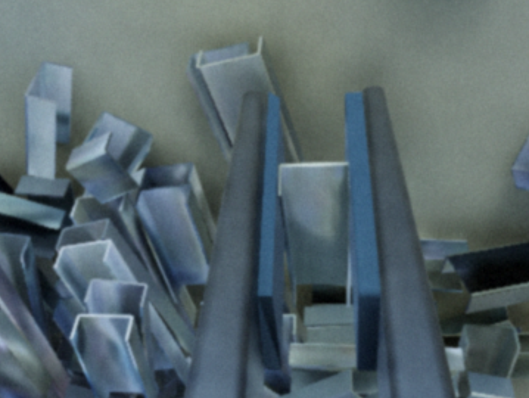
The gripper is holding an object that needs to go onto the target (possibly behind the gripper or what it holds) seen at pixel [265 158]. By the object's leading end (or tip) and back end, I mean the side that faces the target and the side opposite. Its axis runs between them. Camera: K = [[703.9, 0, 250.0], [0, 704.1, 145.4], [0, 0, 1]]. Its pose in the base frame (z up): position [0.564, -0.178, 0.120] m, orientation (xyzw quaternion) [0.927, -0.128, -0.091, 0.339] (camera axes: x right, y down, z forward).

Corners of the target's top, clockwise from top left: (194, 68), (260, 53), (324, 233), (268, 241)
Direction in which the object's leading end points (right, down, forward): [0.03, -0.83, 0.56]
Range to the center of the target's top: 14.4 cm
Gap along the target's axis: 11.0 mm
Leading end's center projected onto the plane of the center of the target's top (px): (318, 192)

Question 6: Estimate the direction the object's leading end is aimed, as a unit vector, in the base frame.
[0.03, 0.26, -0.96]

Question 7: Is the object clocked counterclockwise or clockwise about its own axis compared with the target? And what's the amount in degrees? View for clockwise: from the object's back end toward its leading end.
12° clockwise

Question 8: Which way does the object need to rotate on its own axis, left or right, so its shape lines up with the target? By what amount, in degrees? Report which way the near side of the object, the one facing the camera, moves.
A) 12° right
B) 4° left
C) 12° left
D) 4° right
C

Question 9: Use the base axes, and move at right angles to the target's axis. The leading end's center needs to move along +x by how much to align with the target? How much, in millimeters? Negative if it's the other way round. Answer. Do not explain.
-8.3

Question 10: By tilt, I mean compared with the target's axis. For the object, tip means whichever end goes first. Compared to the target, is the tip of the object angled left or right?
Left.

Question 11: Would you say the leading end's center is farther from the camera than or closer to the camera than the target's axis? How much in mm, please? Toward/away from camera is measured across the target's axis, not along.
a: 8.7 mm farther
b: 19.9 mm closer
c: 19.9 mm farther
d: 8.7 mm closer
a

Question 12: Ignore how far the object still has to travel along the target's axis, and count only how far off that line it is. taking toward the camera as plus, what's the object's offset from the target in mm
-8.7 mm

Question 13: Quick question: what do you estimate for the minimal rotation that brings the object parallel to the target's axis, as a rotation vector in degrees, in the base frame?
[-15, 2, 0]

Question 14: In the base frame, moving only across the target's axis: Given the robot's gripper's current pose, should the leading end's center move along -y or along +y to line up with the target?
+y

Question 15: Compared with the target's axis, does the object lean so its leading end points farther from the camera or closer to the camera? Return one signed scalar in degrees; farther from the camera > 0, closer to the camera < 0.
-15

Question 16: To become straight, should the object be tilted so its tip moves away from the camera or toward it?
It should be tilted so its tip moves away from the camera.
